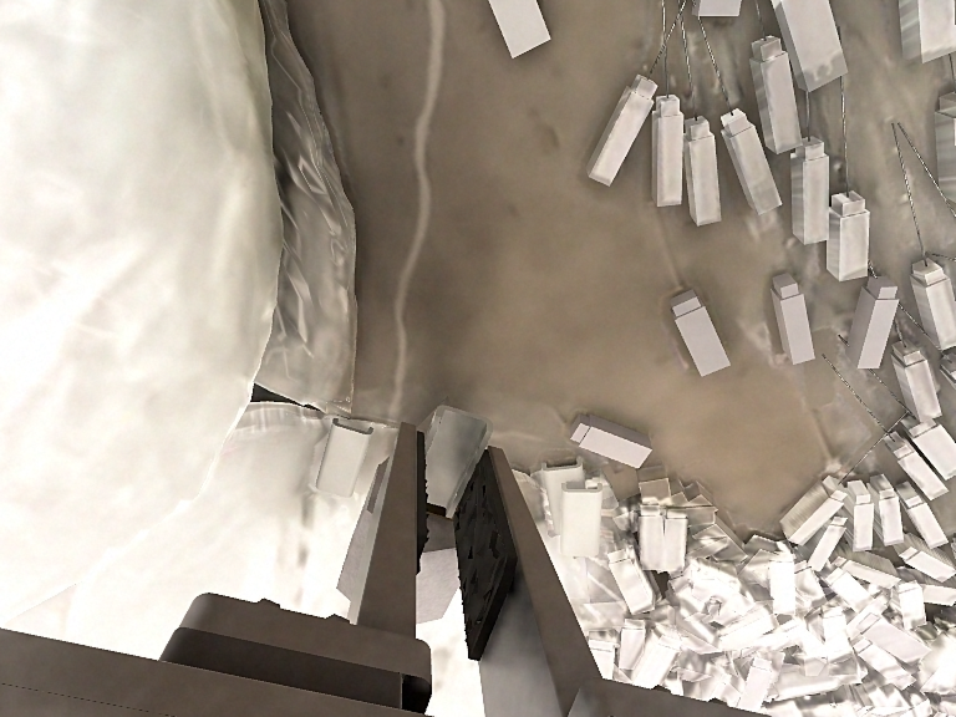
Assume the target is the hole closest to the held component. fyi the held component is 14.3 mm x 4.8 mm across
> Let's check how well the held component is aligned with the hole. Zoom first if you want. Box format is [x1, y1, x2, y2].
[330, 390, 500, 560]
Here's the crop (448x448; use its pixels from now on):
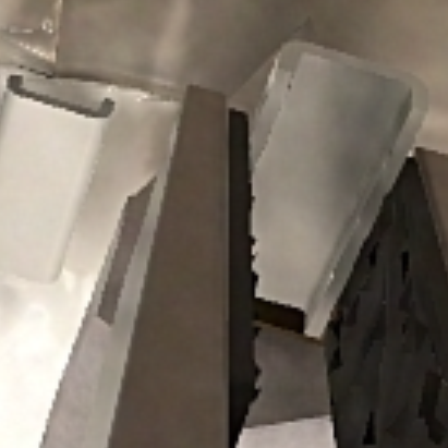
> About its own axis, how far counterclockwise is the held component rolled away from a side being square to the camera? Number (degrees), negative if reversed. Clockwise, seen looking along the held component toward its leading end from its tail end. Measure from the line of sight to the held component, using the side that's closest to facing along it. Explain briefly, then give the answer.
Across its leading end, its midline runs from (185, 284) to (321, 320)
Square to the camera, that would run from (189, 273) to (319, 331)
So it's rolled about 12° counterclockwise
So: 12
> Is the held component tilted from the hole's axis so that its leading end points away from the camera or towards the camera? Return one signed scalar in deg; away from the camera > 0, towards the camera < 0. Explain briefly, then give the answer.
If it were straight, the held component would be seen about 46° from end-on
It's seen about 44° from end-on
Its tail end leans 46 - 44 = 2° towards the camera, so its leading end points away from the camera
So: 2
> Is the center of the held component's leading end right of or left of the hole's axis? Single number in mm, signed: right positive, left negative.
-0.2
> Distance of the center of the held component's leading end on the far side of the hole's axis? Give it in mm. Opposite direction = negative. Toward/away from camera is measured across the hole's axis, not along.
-4.0
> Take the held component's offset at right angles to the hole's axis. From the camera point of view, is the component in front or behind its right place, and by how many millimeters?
In front, 4.0 mm
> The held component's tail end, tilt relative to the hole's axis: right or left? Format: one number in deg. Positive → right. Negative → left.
0
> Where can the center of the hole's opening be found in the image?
(258, 296)
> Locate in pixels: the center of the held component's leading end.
(254, 302)
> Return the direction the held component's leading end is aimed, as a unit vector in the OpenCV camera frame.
[-0.33, 0.78, 0.53]
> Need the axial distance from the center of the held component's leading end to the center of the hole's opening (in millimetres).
2.8 mm
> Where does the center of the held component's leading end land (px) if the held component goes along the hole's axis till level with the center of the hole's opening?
(245, 321)
